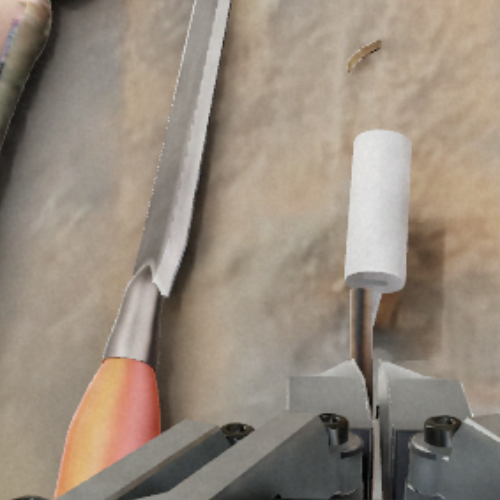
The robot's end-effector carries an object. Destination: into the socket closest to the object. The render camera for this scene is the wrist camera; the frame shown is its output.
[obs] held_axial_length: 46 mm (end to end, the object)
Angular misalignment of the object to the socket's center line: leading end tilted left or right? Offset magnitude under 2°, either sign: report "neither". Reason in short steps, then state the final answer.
Leading end at (361, 289)
10 mm back along its center line: (362, 336)
If it were straight, that would be at (358, 336)
The difference has a component of 3.8 px right
At about 5.06 px/mm, that's 3.8 / 5.06 = 0.8 mm
Its back end leans asin(0.8 / 10) = 5° that way, so its leading end points left
Final answer: left
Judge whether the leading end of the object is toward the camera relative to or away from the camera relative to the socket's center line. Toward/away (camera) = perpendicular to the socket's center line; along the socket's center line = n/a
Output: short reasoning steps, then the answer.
Leading end at (361, 289), socket at (374, 282)
Gap along the axis ≈ 3.5 mm
Pushed straight in, it lands at (362, 273)
Its miss has a component of 8.7 px toward the camera
Scale that way ≈ 1.84 px/mm
Offset = 8.7 / 1.84 = 4.7 mm
Final answer: toward
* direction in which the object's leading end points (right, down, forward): [0.02, -0.88, 0.48]
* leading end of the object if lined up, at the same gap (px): (373, 298)
